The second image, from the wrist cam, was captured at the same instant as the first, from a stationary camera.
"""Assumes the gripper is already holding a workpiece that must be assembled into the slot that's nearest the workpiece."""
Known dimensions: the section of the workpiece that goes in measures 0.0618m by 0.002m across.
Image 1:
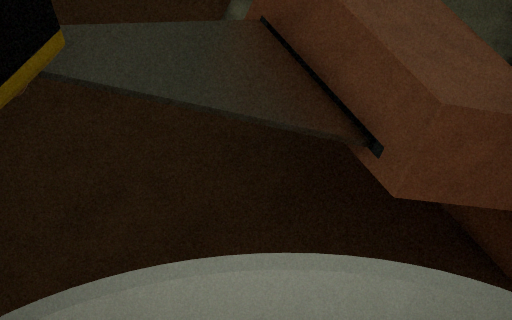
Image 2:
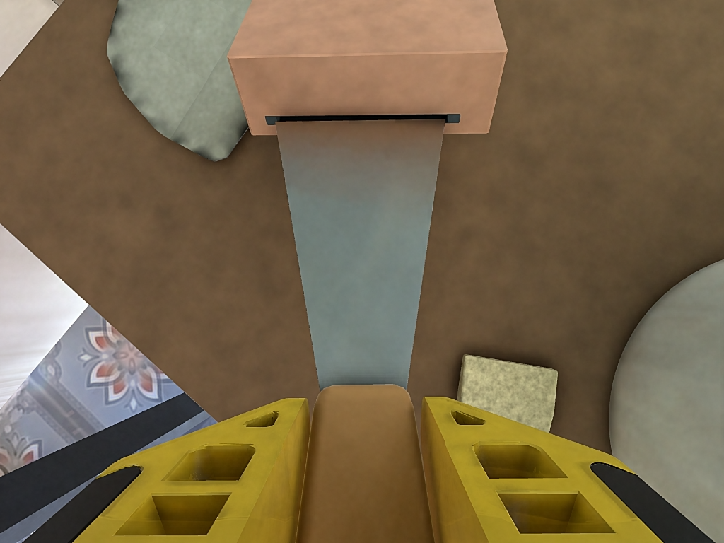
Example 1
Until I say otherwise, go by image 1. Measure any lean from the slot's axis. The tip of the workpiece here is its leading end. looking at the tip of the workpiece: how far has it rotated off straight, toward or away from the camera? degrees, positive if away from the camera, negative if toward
+3°
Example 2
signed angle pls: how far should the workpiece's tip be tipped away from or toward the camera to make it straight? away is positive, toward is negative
-3°
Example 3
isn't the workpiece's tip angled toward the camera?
no
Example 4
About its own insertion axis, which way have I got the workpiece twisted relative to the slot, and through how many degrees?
Clockwise, through 2 degrees.
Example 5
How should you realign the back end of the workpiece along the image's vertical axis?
Tilt it up
